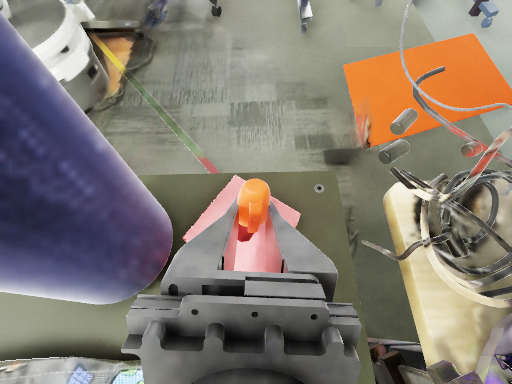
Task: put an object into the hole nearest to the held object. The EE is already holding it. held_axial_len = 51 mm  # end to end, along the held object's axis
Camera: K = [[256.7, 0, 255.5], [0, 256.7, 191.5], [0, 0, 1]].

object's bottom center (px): (251, 218)
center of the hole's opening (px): (243, 225)
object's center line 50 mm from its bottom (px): (256, 187)
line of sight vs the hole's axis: 21°
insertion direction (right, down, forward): [0.02, 0.46, 0.89]
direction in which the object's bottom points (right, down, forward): [-0.07, 0.43, 0.90]
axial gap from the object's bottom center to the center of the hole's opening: 6.8 mm
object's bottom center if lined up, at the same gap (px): (242, 222)
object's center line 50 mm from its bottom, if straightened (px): (248, 184)
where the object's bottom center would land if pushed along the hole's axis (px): (251, 221)
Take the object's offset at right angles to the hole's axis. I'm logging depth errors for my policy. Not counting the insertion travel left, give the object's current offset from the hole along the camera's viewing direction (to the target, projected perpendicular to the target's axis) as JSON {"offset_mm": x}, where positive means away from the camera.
{"offset_mm": 2.4}
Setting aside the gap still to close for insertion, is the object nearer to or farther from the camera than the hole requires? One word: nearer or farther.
farther
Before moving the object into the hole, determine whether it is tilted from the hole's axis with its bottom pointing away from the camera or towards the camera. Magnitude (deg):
away, 3°
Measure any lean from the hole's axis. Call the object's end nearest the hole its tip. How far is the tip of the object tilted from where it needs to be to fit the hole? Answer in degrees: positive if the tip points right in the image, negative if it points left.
-4°
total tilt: 5°
